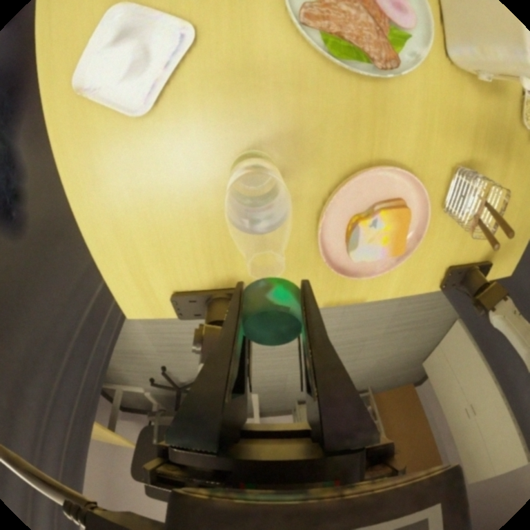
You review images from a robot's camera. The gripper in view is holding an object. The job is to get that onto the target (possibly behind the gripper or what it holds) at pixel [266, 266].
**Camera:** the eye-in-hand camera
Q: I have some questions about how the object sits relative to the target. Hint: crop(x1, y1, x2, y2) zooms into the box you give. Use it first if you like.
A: crop(220, 190, 390, 360)
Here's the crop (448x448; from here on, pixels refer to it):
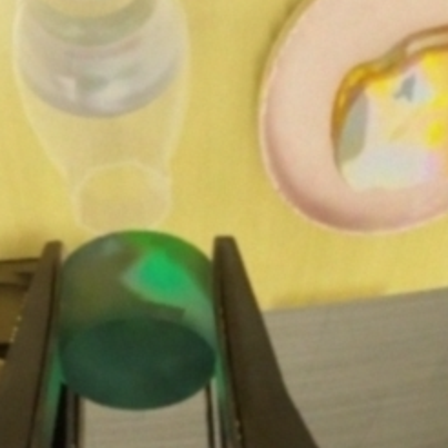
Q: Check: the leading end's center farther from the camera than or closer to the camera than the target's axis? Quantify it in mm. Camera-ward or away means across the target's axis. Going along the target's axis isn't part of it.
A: closer, 3.5 mm
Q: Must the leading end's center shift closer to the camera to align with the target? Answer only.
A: no
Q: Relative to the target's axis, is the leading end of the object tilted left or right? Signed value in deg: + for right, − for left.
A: 5.0
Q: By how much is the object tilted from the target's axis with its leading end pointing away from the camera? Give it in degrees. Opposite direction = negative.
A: 1.0
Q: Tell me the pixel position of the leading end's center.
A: (137, 292)
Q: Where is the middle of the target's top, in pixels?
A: (121, 202)
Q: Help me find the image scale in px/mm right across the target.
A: 4.3
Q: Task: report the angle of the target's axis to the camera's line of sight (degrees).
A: 38.8°
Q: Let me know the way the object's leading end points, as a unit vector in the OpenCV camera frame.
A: [0.01, -0.61, 0.79]
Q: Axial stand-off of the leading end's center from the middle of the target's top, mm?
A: 32.5 mm
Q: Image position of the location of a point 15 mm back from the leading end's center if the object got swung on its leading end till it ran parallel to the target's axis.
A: (145, 352)
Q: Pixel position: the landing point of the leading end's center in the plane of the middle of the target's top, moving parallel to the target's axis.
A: (122, 190)
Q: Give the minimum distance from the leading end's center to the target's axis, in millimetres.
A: 3.6 mm
